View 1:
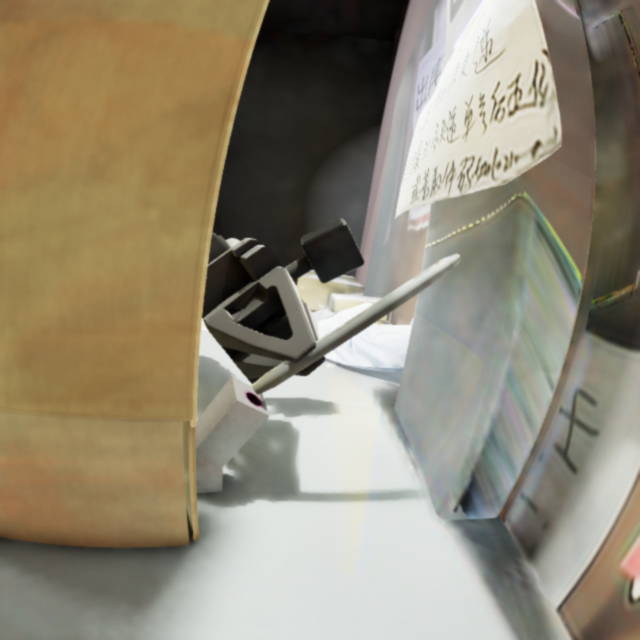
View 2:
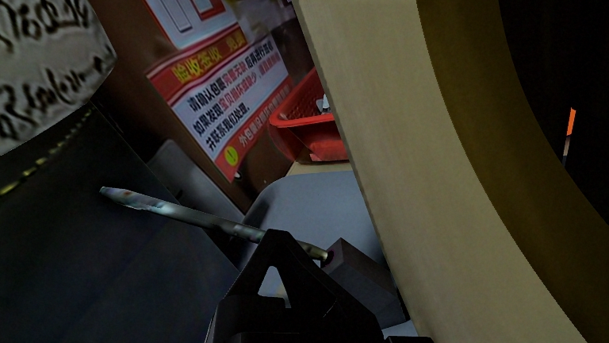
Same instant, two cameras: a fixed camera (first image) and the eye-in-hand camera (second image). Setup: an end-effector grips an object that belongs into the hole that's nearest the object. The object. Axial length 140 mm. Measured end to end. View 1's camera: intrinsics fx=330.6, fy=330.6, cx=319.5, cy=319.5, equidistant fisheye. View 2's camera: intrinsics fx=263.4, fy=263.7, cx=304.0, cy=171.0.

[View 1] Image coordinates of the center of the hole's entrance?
[253, 399]
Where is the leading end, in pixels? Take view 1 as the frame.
[255, 389]
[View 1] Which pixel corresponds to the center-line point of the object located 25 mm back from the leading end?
[293, 365]
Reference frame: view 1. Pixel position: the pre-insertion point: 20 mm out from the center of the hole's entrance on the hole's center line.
[276, 372]
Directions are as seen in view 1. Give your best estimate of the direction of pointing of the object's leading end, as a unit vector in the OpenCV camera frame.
[-0.84, 0.54, -0.08]
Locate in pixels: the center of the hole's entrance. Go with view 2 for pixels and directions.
[328, 257]
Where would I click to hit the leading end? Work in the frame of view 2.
[325, 255]
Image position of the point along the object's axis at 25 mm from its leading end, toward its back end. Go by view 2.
[288, 245]
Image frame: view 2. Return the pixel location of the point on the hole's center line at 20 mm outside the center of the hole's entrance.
[305, 241]
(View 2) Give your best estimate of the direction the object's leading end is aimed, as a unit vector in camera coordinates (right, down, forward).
[0.95, 0.31, 0.11]
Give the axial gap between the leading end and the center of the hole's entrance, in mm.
4.1
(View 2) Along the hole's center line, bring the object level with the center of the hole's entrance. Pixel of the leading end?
[330, 259]
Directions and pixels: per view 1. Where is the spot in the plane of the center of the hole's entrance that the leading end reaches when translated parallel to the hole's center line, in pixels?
[250, 395]
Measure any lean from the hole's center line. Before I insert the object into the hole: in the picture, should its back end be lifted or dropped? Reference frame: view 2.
Lifted
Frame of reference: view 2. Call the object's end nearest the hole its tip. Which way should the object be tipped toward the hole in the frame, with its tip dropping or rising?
dropping
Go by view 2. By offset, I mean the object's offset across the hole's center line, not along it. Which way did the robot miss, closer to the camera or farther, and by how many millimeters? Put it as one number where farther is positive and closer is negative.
-3.1 mm
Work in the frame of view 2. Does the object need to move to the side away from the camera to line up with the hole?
Yes
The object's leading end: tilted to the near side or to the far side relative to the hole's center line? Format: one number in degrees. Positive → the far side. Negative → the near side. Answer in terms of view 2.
-11.2
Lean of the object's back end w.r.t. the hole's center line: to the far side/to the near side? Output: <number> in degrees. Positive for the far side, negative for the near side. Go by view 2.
11.2
